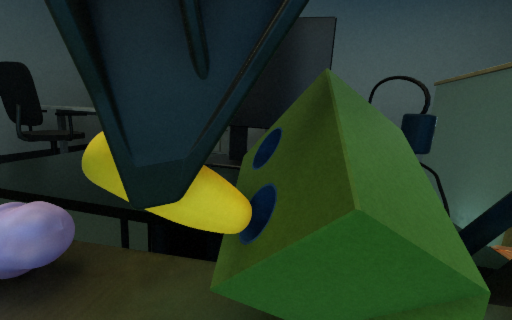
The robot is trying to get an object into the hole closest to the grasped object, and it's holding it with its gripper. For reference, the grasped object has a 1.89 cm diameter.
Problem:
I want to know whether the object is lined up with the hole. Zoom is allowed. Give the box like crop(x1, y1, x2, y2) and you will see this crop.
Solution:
crop(30, 10, 340, 320)
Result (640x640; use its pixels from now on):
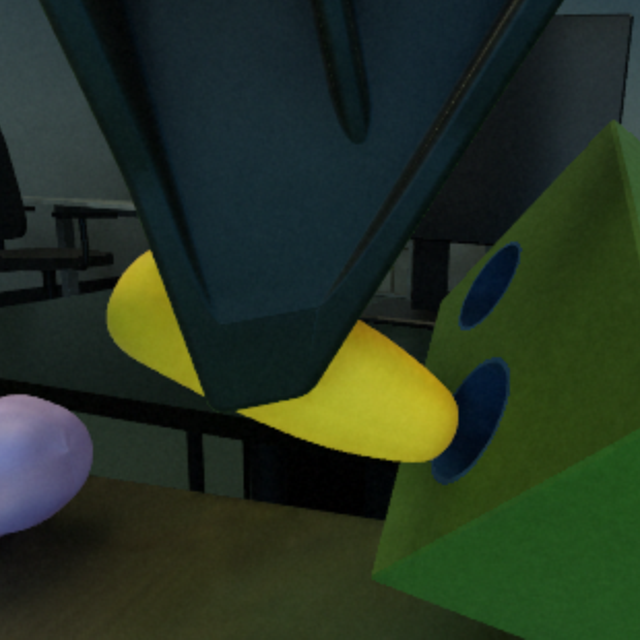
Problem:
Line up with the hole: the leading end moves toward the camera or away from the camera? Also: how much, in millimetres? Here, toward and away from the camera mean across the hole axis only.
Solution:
0.8 mm away
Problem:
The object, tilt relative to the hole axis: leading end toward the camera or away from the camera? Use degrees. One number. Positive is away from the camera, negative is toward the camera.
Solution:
-7
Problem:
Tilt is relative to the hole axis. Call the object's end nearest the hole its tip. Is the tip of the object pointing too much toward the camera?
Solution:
Yes
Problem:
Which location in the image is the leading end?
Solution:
(452, 434)
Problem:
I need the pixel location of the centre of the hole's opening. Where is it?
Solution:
(468, 417)
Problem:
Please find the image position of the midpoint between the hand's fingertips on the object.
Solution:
(282, 373)
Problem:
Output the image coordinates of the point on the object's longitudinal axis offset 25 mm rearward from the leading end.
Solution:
(300, 364)
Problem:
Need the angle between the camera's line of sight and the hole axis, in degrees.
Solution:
66
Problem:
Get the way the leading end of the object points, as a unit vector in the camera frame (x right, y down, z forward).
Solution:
[0.87, 0.46, 0.20]
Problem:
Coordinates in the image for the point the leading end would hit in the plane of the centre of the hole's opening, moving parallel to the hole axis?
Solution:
(460, 439)
